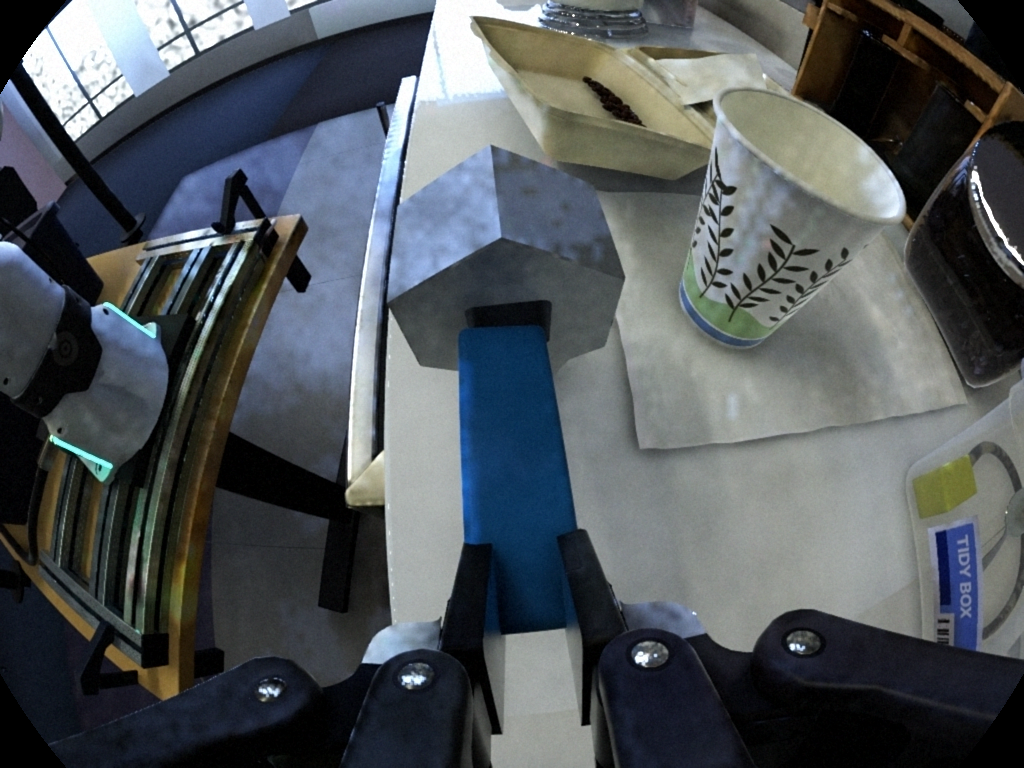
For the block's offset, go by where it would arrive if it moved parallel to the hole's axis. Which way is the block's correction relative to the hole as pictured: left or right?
Right

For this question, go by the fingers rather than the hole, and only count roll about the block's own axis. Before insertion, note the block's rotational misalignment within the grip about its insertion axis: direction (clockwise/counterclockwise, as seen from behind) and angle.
Clockwise, 6°

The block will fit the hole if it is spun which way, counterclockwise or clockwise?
counterclockwise

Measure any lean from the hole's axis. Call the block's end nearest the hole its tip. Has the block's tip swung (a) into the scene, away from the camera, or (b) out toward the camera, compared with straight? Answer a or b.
a
